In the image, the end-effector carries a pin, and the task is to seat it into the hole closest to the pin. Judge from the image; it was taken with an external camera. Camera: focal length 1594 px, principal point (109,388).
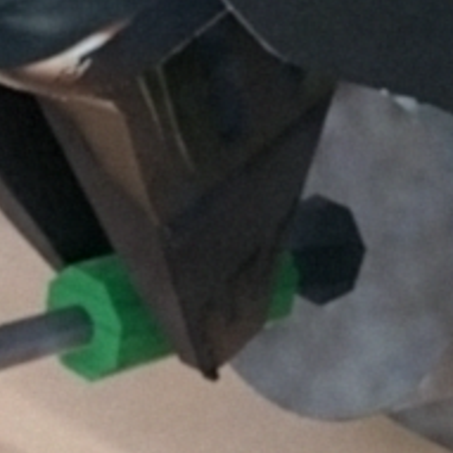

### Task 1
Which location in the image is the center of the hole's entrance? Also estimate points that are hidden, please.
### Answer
(318,250)
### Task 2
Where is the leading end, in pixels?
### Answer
(259,274)
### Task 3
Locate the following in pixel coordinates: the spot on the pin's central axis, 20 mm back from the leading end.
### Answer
(146,306)
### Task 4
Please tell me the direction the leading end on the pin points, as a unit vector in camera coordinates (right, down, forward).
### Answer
[0.73, -0.24, 0.64]
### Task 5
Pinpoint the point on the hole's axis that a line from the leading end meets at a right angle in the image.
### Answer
(236,259)
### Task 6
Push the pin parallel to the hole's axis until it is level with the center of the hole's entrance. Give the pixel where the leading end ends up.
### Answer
(340,263)
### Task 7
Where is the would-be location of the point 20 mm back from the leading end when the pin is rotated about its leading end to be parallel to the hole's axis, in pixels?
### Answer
(156,287)
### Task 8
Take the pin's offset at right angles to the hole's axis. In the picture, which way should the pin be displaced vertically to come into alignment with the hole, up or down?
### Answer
Up
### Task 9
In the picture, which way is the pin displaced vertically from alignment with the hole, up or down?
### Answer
Down
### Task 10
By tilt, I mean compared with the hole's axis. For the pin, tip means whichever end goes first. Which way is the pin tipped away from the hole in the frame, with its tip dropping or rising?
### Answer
rising
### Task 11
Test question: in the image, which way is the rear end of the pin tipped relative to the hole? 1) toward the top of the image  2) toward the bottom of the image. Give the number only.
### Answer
2
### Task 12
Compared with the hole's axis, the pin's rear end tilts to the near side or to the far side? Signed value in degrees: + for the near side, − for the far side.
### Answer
-6
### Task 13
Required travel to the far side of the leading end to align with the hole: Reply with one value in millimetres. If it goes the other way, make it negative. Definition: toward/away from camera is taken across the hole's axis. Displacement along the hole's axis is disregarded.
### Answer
3.4
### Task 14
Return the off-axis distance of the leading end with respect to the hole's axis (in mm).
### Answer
4.0
